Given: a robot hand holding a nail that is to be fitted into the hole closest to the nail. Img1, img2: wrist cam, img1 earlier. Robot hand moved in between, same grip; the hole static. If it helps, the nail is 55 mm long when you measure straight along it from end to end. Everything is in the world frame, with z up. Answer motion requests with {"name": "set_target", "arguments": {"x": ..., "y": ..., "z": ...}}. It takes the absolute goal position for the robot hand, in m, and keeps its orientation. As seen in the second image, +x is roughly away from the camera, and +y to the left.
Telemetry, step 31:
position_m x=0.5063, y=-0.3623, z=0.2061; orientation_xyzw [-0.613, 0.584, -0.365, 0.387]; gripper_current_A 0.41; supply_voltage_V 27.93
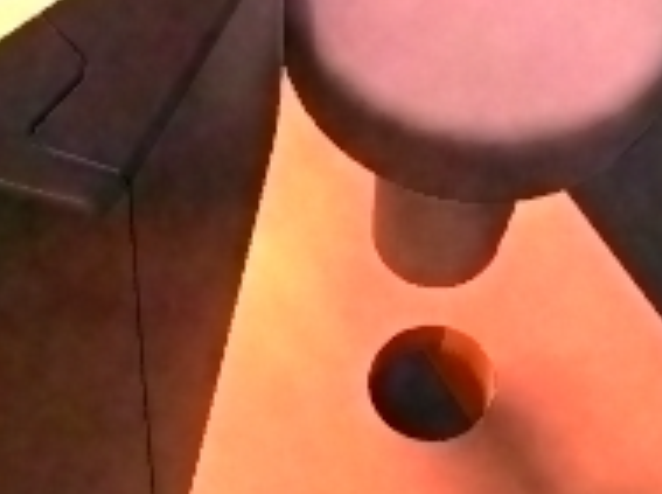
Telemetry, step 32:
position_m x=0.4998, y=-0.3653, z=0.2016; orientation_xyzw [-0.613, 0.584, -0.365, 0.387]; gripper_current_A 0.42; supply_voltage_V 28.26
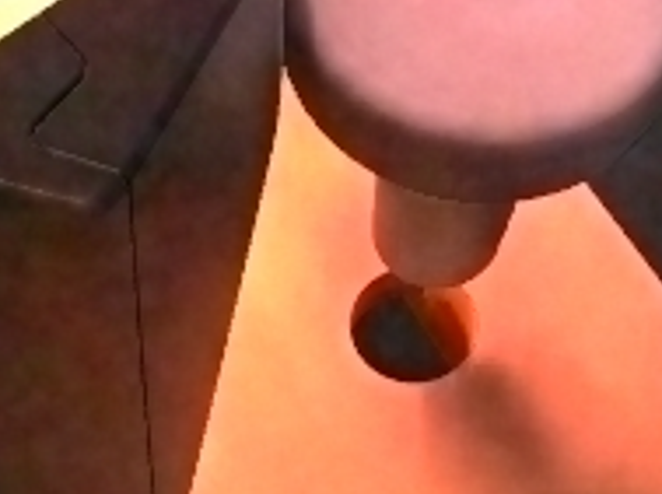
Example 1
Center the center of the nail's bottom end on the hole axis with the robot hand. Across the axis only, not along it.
{"name": "set_target", "arguments": {"x": 0.4968, "y": -0.3646, "z": 0.2016}}
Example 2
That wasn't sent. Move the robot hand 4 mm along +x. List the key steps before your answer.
Now at x=0.4998, y=-0.3653, z=0.2016
Move by x=0.0040, y=0.0000, z=0.0000
x: 0.4998 + 0.0040 = 0.5038
y: -0.3653 + 0.0000 = -0.3653
z: 0.2016 + 0.0000 = 0.2016
Final answer: {"name": "set_target", "arguments": {"x": 0.5038, "y": -0.3653, "z": 0.2016}}
